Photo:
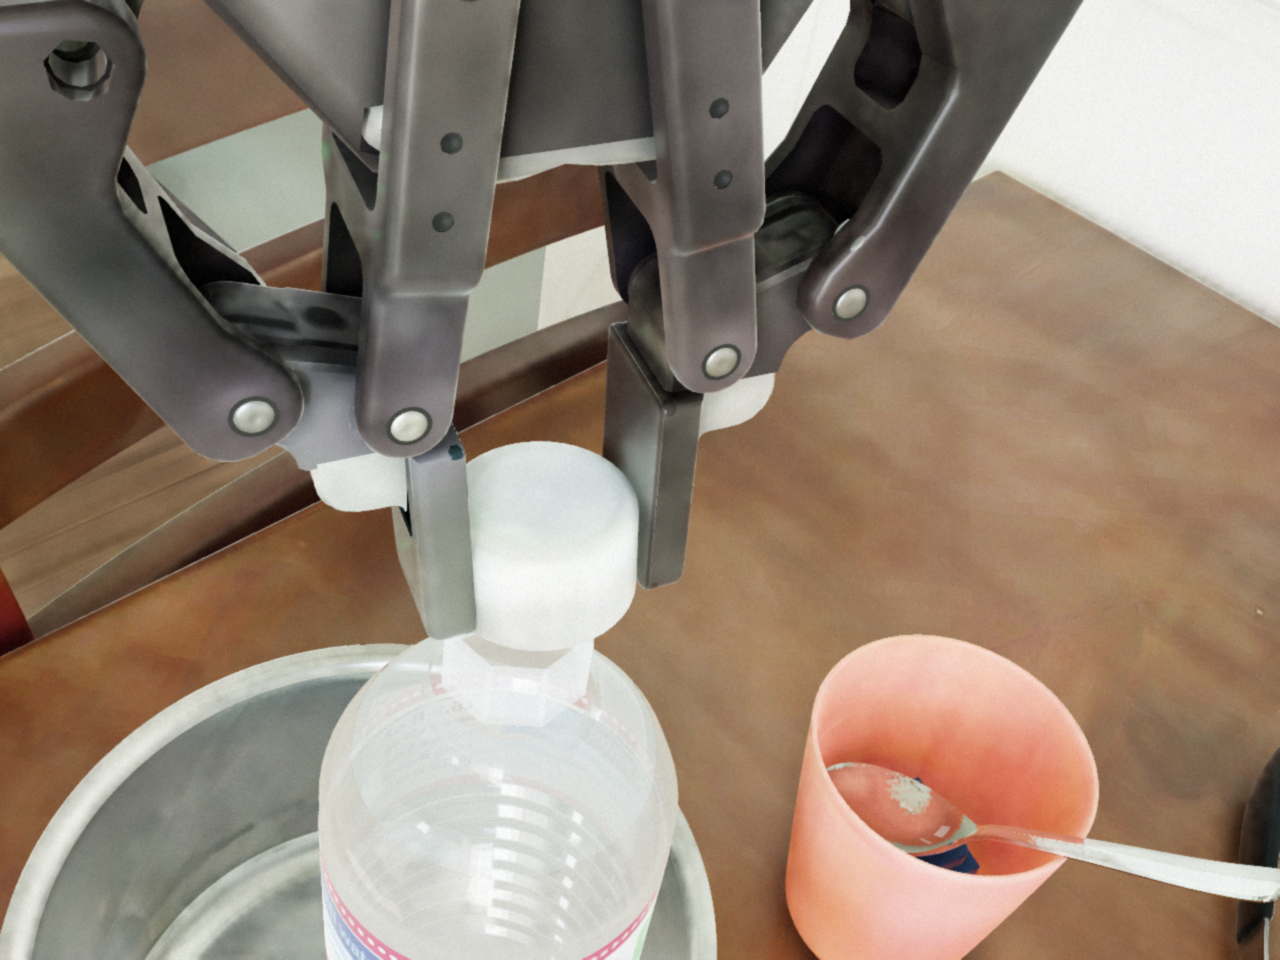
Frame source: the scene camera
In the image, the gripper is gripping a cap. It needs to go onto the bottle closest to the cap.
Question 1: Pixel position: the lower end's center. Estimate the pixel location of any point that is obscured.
(540, 579)
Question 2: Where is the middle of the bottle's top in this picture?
(520, 616)
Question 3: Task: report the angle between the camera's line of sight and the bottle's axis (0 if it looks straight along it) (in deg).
40
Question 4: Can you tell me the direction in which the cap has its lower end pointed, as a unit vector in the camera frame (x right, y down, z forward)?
[-0.05, 0.76, 0.65]
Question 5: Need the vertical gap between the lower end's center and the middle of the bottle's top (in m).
0.005
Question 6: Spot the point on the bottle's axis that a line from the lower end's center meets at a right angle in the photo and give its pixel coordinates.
(522, 596)
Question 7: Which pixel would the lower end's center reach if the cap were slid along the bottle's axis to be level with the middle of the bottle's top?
(537, 599)
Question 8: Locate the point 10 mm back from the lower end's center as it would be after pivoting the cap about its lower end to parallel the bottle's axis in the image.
(545, 535)
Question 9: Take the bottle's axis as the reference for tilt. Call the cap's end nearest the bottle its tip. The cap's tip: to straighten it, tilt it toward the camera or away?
Away, by 3°.
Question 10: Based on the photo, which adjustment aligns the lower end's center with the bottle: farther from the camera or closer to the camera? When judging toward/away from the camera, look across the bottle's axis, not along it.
closer
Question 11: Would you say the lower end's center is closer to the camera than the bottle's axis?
no
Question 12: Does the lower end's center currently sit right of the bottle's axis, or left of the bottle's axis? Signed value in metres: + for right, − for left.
0.002
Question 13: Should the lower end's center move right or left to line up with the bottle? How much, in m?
0.002 m left
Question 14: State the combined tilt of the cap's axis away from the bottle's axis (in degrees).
5
